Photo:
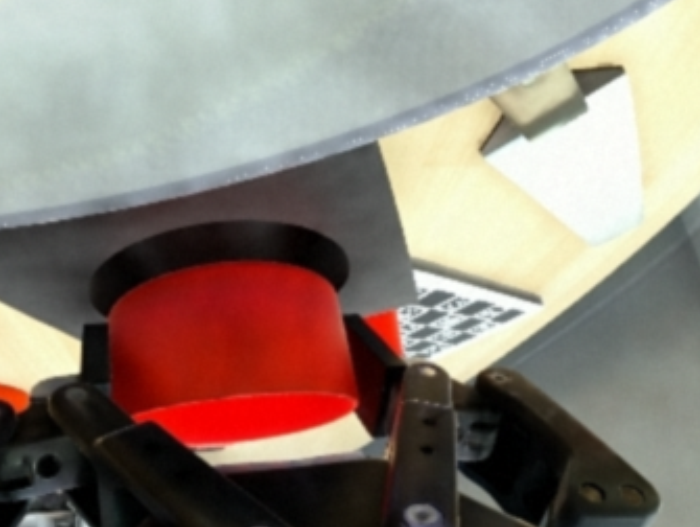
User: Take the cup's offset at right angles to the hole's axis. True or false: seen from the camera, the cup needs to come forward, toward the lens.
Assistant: True
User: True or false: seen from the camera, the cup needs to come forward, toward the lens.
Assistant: True
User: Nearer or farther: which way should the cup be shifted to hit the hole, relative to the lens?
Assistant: Nearer
